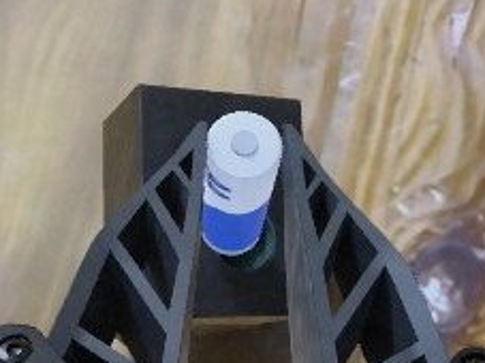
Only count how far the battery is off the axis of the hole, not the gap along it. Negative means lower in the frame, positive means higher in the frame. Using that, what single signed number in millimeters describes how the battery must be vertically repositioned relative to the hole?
-4 mm
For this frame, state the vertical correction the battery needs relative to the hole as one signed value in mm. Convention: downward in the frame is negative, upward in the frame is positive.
-4 mm
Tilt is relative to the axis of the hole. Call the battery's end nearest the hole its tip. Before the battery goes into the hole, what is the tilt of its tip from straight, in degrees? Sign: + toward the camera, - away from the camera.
-15°
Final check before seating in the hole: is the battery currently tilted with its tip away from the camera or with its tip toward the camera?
It is tilted with its tip 15° away from the camera.
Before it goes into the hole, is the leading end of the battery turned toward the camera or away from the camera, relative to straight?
away
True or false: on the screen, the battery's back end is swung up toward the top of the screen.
True
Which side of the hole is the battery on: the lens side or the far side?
the lens side
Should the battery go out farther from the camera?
Yes
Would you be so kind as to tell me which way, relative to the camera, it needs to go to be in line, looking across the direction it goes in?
Away from the camera
